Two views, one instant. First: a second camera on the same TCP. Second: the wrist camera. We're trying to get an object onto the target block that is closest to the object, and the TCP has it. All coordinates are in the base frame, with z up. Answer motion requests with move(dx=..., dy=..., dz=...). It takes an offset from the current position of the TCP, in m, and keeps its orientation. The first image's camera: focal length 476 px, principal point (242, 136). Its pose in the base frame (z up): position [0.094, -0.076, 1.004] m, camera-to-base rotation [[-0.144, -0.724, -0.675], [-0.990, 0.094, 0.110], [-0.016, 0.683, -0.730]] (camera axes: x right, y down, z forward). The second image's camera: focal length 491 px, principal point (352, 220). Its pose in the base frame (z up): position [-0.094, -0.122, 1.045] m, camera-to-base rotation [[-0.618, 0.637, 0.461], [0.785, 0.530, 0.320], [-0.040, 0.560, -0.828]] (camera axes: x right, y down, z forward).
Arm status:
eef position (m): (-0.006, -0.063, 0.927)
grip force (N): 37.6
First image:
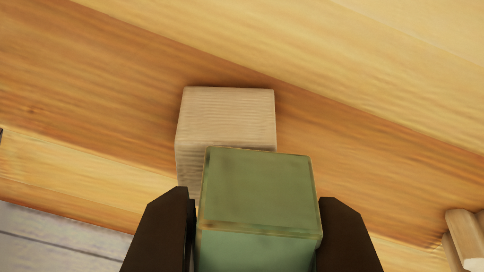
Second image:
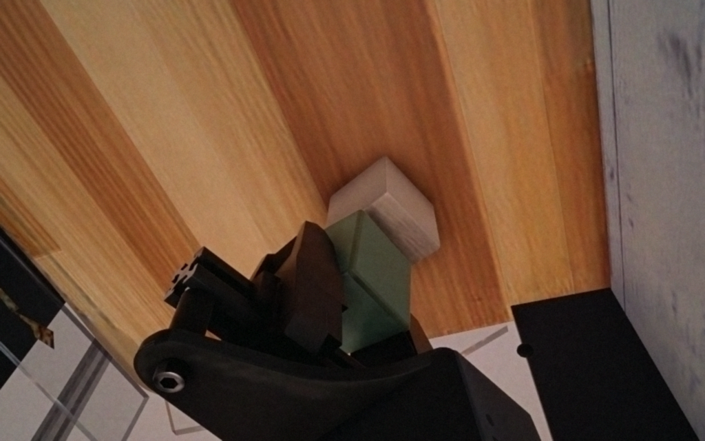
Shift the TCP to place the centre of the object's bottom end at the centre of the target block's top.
move(dx=-0.005, dy=0.009, dz=-0.009)
